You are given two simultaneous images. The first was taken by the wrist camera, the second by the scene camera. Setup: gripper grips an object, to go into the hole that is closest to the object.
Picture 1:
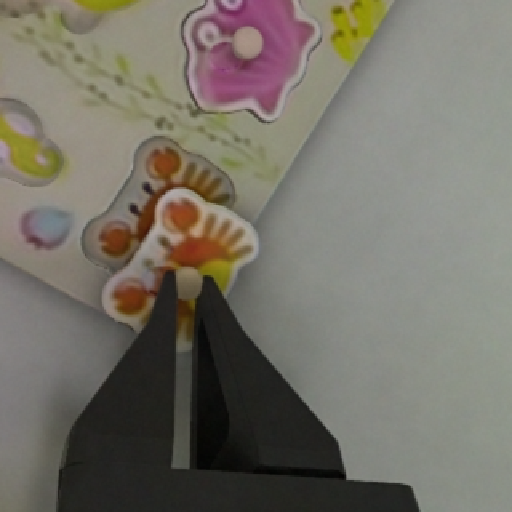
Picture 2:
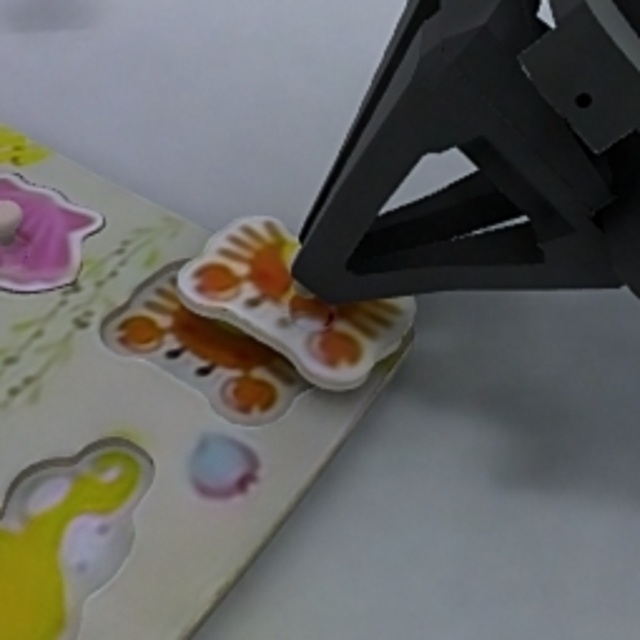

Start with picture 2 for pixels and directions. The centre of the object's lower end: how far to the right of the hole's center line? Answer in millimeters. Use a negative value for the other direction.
19
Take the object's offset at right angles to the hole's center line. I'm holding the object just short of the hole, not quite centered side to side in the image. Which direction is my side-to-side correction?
Leftward.
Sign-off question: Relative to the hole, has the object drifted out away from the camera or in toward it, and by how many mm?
Out away from the camera, 8 mm
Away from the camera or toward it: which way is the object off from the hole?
away
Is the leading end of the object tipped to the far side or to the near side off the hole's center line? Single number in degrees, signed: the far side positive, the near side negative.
2
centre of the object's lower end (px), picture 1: (180, 269)
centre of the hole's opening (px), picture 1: (159, 217)
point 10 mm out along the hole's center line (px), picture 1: (162, 219)
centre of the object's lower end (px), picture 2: (296, 300)
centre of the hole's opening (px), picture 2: (220, 335)
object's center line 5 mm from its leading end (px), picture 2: (299, 286)
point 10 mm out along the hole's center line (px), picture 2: (220, 307)
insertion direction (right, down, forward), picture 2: [-0.08, 0.84, 0.54]
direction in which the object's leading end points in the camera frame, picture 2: [-0.17, 0.81, 0.56]
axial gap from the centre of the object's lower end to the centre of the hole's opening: 7 mm
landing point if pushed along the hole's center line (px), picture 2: (294, 319)
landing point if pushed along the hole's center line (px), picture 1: (178, 266)
